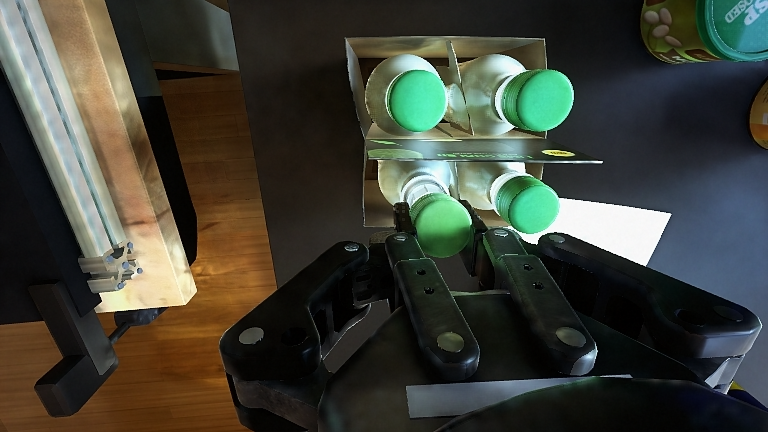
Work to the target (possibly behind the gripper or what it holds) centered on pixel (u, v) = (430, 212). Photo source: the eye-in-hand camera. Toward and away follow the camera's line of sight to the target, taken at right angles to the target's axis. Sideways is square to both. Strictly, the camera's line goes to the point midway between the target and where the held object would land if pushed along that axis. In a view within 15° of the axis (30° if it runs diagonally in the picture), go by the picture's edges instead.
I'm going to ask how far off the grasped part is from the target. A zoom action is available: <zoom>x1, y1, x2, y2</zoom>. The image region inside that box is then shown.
<zoom>390, 170, 490, 270</zoom>
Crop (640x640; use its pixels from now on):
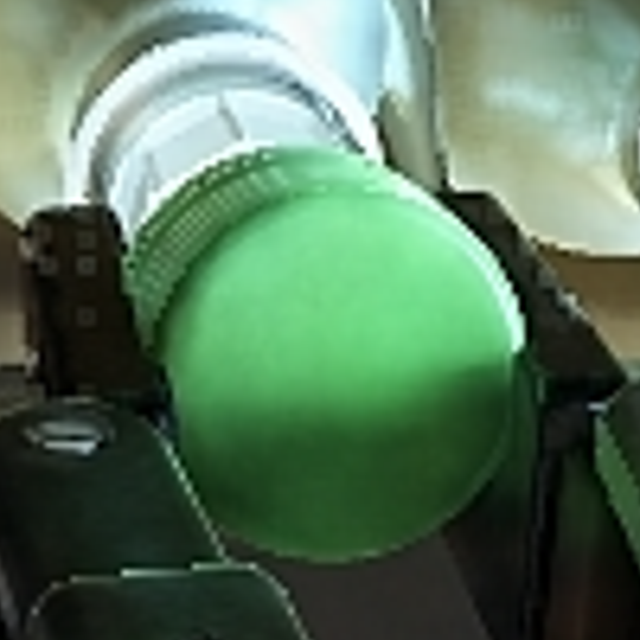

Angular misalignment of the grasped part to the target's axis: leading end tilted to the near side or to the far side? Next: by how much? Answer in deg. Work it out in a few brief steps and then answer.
If it were straight, the grasped part would be seen about 23° from end-on
It's seen about 16° from end-on
Its rear end leans 23 - 16 = 7° to the near side, so its leading end points to the far side
Answer: far side, 7°

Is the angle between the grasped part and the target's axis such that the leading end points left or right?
left

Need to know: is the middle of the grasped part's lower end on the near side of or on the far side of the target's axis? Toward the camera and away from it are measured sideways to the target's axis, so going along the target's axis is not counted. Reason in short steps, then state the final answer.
Leading end at (288, 322), target at (261, 269)
Gap along the axis ≈ 7.8 mm
Pushed straight on, it lands at (271, 285)
Its miss has a component of 18.7 px to the far side
Scale that way ≈ 12.38 px/mm
Offset = 18.7 / 12.38 = 1.5 mm
Answer: far side

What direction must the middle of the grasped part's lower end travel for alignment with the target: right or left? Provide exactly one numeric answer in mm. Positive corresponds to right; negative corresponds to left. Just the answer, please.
-0.2
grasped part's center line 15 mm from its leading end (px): (332, 371)
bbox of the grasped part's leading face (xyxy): [109, 143, 466, 496]
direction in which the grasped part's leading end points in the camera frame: [-0.04, -0.20, 0.98]
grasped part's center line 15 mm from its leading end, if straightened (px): (327, 405)
